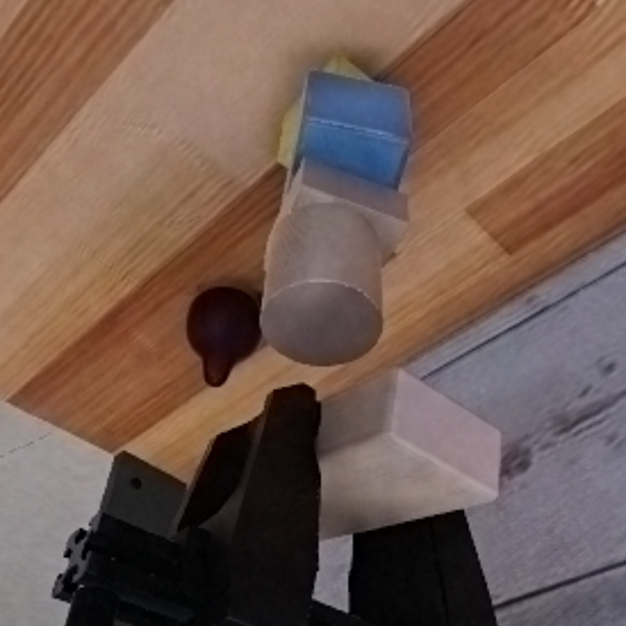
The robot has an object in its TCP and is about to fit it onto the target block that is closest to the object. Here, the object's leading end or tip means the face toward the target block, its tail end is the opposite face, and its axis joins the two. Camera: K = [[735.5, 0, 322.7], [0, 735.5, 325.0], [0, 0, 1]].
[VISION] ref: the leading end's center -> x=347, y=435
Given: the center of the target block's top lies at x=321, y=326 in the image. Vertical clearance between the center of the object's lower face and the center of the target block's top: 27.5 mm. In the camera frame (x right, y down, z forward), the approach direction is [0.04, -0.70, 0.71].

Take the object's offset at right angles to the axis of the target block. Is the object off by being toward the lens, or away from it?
Away from the lens, 5.5 mm.
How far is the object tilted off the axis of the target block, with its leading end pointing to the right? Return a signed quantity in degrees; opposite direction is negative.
8
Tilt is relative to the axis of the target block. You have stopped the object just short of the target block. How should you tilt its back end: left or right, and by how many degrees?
Right, 8°
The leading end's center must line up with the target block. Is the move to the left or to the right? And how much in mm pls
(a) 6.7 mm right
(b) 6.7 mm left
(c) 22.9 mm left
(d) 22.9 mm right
b
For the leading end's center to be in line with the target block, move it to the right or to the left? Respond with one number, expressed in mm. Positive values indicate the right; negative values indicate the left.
-6.7
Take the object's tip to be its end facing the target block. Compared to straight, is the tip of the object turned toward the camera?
Yes
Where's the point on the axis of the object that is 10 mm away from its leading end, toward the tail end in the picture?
x=339, y=478
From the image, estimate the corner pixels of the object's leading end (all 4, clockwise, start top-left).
x=217, y=442, x=398, y=360, x=505, y=427, x=311, y=488
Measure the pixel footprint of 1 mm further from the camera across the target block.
3.0
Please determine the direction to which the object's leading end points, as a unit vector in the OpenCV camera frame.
[0.18, -0.81, 0.56]
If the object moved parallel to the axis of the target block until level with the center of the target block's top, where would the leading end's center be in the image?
x=349, y=344
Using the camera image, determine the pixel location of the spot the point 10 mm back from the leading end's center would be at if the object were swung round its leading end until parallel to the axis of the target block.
x=346, y=475
